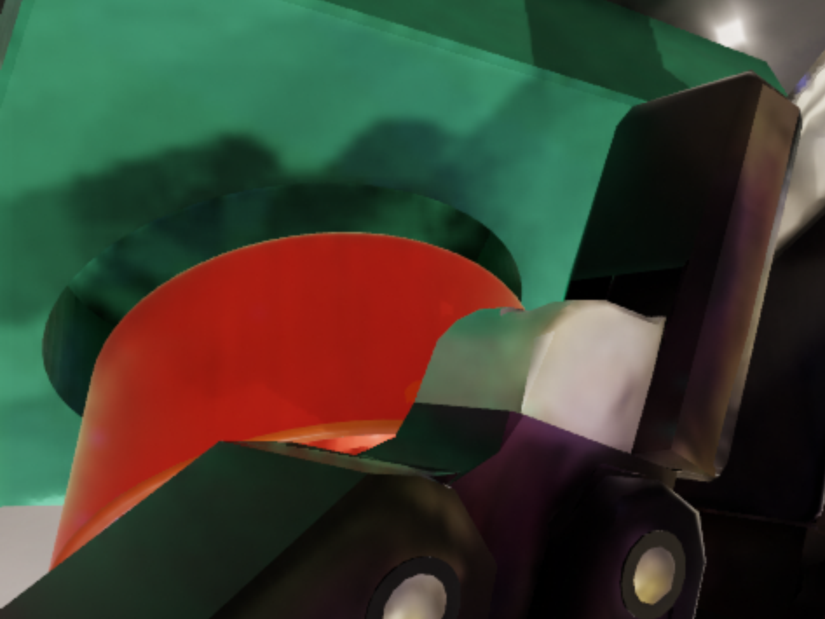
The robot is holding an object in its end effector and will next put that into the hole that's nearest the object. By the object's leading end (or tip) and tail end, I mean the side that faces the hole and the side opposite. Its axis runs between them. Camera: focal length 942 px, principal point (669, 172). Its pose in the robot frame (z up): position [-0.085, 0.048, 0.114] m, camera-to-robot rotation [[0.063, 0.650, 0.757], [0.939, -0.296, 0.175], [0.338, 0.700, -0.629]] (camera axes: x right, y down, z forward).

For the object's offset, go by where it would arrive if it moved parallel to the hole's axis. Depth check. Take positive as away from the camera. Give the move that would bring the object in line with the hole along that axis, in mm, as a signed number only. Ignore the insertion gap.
-3
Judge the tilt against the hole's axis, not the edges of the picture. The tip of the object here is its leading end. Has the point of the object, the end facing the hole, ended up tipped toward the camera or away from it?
Away from it
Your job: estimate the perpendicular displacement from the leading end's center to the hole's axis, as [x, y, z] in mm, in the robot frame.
[-3.6, -2.1, 0.0]
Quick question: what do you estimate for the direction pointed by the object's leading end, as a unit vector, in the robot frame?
[0.08, 0.04, -1.00]
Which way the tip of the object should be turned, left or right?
It should be turned to the left.
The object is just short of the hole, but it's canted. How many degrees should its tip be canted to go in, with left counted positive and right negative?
+3.7°
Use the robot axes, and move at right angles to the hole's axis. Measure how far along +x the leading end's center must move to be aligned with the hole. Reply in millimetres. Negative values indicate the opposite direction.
-4
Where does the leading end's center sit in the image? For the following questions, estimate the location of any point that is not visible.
(330, 367)
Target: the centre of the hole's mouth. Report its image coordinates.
(305, 337)
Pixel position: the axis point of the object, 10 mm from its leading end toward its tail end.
(333, 423)
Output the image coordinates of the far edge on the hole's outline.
(321, 448)
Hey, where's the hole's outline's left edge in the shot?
(49, 380)
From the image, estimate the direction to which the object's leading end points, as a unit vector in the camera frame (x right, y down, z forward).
[-0.29, -0.66, 0.70]
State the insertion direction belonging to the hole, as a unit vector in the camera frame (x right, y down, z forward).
[-0.34, -0.70, 0.63]
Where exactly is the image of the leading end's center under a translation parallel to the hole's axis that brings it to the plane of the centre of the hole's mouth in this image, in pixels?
(327, 345)
